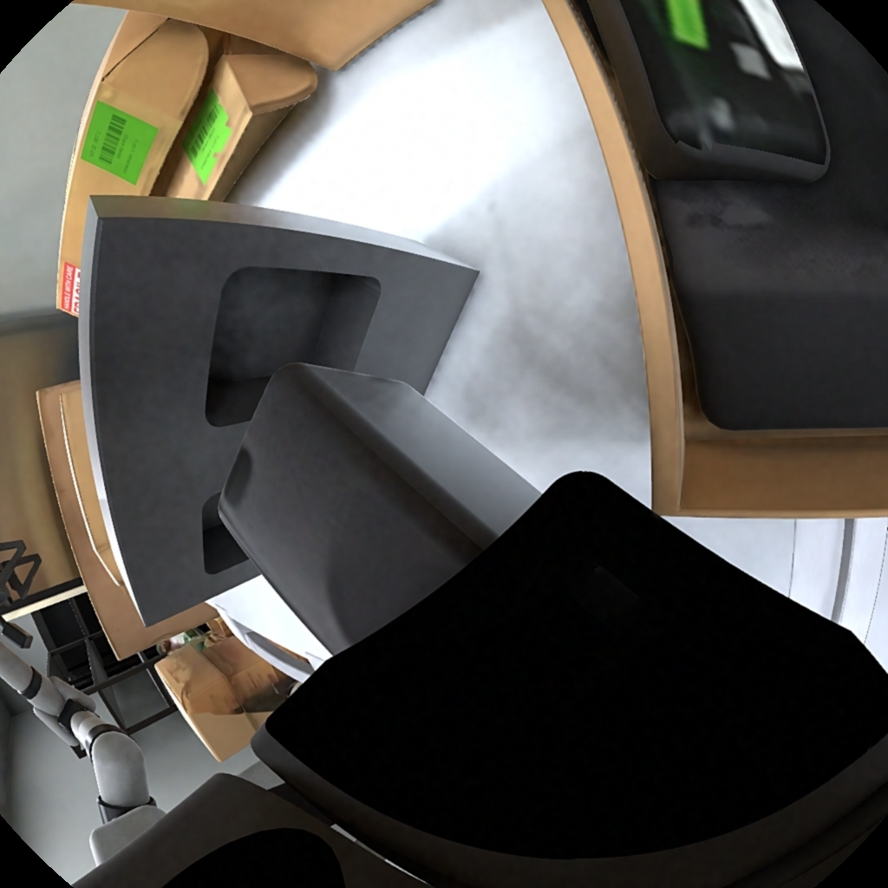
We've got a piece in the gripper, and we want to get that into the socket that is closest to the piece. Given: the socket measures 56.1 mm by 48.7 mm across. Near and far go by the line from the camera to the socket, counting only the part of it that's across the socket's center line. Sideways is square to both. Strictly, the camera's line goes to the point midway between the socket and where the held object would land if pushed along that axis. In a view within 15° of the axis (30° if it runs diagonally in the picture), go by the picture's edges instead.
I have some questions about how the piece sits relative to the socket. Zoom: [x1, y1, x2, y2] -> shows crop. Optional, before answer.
[10, 120, 530, 640]
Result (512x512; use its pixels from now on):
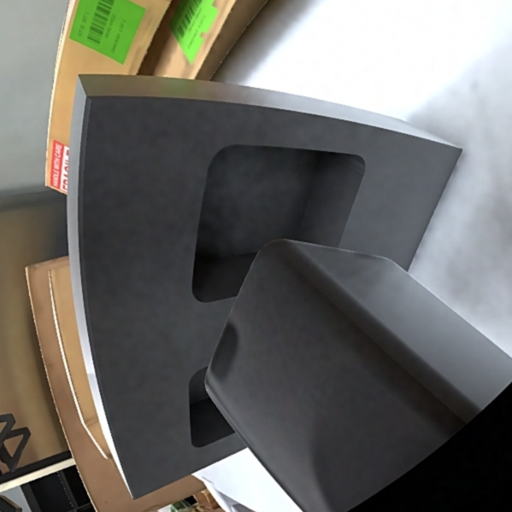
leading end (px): (295, 312)
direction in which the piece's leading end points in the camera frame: [-0.74, -0.61, 0.30]
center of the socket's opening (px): (281, 224)
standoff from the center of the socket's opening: 27.0 mm
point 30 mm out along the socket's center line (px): (341, 276)
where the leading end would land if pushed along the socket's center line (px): (247, 260)
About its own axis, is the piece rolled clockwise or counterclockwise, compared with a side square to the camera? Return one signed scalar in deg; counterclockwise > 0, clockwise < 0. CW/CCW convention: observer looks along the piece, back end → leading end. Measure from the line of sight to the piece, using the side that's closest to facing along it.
30
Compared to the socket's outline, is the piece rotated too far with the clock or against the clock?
with
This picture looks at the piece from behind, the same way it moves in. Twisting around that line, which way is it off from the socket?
Clockwise.
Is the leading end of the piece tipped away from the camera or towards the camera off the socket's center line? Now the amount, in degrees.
4° towards
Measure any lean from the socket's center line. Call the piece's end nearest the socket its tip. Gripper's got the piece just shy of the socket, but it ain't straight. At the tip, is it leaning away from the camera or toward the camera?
Toward
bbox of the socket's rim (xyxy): [190, 143, 370, 306]
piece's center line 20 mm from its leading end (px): (345, 362)
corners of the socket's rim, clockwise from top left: (213, 143), (370, 156), (328, 277), (190, 306)
